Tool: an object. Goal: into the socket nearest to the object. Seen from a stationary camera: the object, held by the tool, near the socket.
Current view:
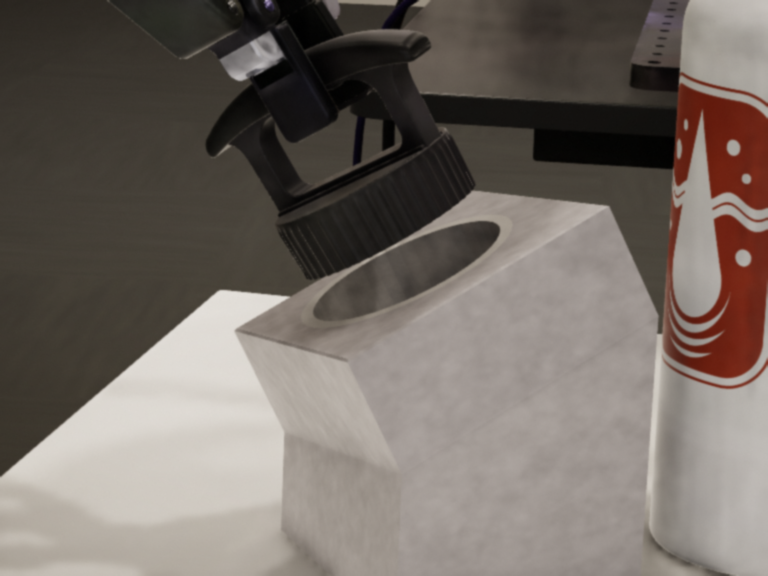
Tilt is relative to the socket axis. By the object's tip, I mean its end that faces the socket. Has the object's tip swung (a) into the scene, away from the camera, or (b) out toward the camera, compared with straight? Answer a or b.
b

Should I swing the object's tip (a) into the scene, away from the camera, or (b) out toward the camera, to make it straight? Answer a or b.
a

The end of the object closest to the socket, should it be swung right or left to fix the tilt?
It should be swung left.

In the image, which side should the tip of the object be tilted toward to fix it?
Left
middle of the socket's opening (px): (406, 270)
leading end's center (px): (391, 231)
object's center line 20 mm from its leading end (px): (363, 181)
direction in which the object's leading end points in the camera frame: [0.49, 0.86, 0.15]
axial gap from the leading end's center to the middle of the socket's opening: 15.3 mm
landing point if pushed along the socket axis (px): (409, 269)
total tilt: 7°
